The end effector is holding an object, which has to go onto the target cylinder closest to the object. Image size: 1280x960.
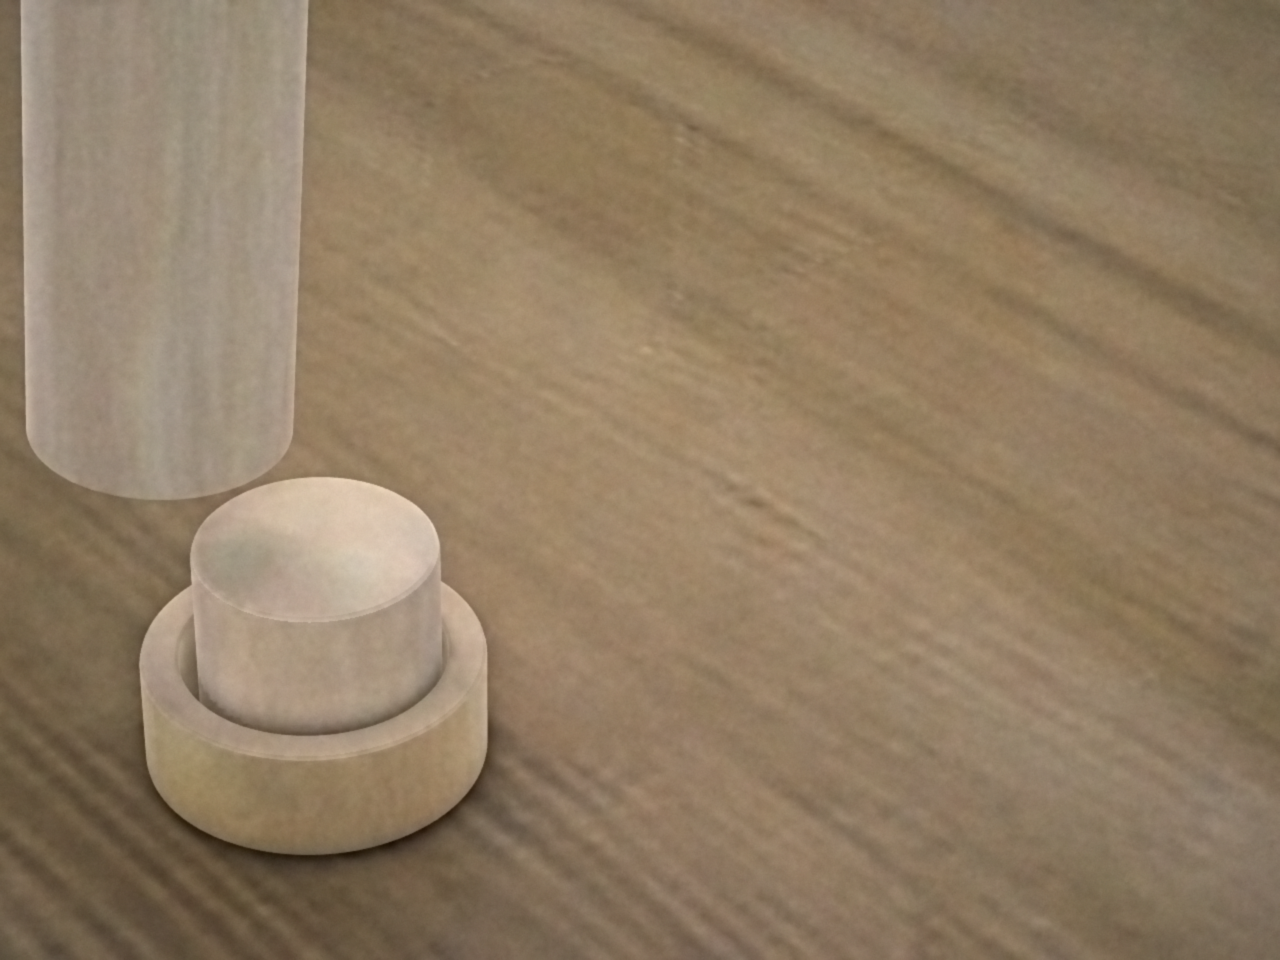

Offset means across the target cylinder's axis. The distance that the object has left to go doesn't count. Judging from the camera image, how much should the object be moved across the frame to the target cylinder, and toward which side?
16.7 mm toward the right

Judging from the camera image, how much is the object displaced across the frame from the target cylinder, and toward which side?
16.7 mm toward the left

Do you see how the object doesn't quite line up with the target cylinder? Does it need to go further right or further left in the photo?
It needs to go further right.

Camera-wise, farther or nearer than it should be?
Nearer

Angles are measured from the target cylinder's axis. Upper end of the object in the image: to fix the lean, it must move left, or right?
left
